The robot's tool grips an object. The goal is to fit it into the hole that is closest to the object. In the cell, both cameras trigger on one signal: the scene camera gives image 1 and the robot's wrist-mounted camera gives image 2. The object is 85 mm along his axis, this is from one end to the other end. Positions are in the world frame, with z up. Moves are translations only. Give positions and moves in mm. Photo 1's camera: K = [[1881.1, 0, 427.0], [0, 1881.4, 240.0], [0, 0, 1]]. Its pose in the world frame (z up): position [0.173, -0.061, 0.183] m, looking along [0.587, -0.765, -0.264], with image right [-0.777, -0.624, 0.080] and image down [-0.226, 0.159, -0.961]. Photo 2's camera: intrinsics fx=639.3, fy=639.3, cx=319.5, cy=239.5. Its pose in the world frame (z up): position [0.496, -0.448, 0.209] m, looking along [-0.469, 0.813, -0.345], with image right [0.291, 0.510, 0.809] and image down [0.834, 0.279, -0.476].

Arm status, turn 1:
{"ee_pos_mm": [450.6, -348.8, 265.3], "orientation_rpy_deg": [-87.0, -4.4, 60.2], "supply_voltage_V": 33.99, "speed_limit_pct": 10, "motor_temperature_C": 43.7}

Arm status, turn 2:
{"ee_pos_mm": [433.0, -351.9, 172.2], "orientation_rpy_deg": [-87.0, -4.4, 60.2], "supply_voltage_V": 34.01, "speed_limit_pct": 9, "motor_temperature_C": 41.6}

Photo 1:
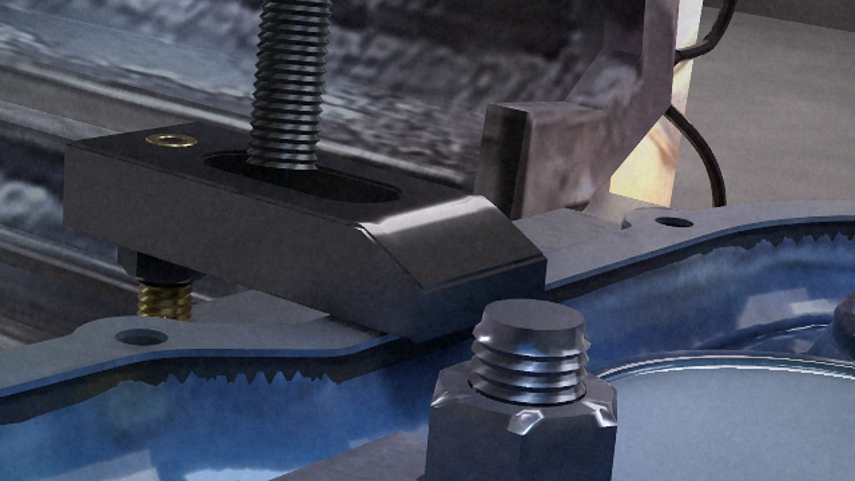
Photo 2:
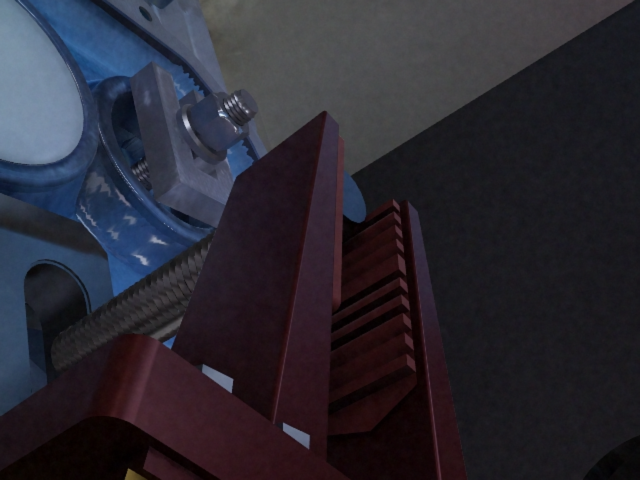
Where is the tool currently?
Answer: [433.0, -351.9, 172.2]

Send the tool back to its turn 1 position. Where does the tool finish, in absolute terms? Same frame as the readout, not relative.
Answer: [450.6, -348.8, 265.3]
